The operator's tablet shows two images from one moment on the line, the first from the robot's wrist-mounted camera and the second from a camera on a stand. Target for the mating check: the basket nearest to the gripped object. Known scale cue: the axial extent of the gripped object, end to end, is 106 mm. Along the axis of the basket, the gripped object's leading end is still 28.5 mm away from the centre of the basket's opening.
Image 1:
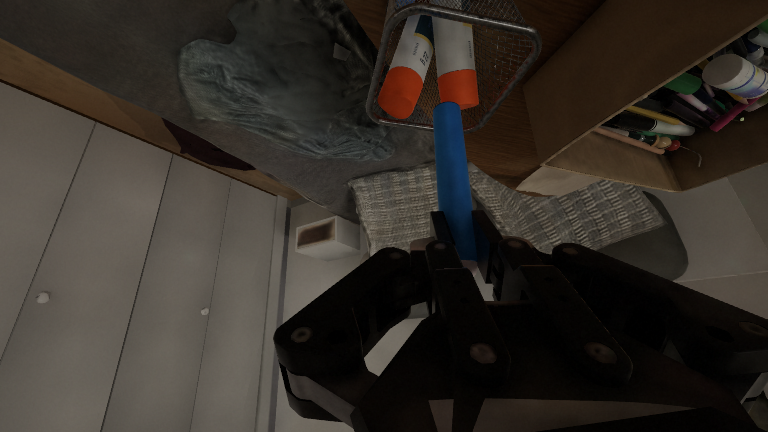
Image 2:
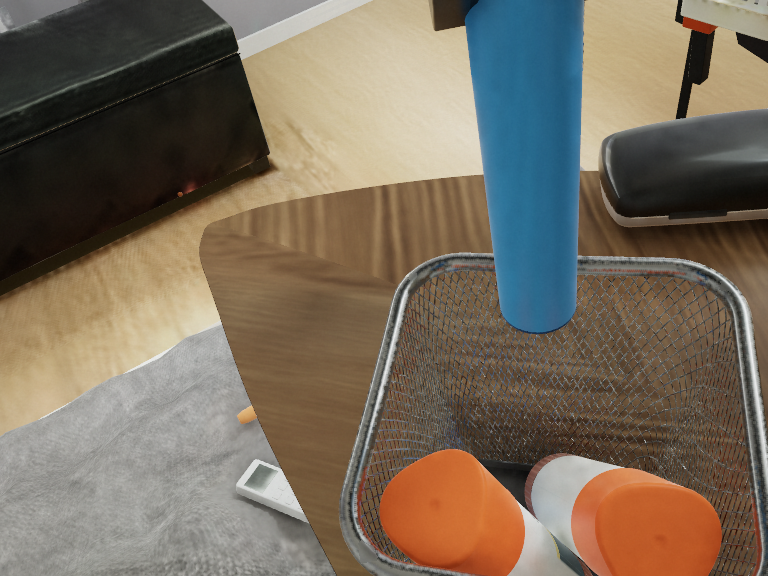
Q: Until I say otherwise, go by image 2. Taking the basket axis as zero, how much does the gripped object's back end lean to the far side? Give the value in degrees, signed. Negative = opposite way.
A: 1

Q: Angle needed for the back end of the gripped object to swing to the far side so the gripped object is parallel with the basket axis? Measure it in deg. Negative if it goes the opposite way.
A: -1

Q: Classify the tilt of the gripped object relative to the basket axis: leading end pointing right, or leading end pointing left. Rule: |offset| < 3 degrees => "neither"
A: neither

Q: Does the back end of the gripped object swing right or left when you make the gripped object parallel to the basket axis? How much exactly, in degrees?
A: 1 degree right

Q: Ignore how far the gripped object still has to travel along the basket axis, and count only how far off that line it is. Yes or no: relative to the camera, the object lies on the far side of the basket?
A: Yes

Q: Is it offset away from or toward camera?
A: Away
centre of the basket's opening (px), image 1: (443, 86)
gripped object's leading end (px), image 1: (446, 111)
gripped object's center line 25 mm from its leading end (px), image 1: (449, 144)
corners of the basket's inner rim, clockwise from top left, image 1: (396, 9), (545, 39), (472, 133), (368, 120)
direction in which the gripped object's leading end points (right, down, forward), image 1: [0.00, -0.92, 0.39]
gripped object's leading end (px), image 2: (537, 304)
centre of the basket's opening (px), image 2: (552, 399)
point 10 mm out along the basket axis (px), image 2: (552, 378)
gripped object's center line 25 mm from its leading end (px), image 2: (533, 226)
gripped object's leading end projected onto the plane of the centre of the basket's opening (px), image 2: (538, 372)
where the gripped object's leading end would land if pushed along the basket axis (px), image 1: (442, 76)

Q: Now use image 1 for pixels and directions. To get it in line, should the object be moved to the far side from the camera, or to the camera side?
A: To the far side from the camera, 8.8 mm.

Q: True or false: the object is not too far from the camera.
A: True
